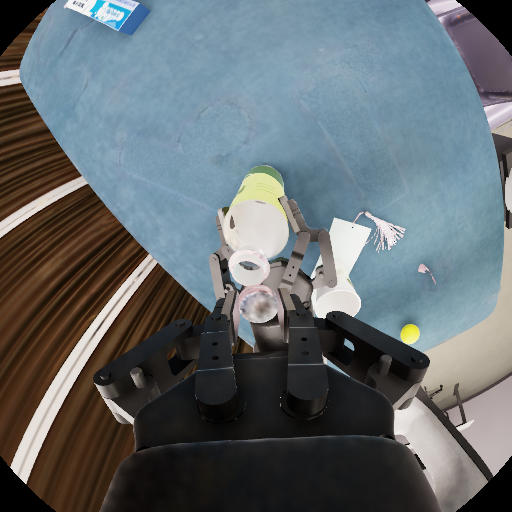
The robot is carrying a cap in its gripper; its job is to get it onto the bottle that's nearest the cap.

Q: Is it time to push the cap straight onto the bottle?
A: Not yet. Swing the cap's back end 7 degrees left and 13 degrees away from the camera, pivoting on its leading end. Move the cap 11.7 mm left and 14.3 mm toward the camera. Then guide it straight on.

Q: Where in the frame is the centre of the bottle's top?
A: (247, 273)

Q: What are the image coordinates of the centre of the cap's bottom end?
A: (257, 301)

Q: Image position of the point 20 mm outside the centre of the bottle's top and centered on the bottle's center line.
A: (242, 292)

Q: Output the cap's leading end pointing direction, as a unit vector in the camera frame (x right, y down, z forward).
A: [-0.01, -0.38, 0.93]

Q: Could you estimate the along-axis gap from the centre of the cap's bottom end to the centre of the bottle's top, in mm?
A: 10.7

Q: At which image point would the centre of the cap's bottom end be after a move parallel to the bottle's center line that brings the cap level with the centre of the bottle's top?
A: (259, 291)

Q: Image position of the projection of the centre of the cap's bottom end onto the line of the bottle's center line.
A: (245, 283)

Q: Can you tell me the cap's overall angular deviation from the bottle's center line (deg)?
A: 15
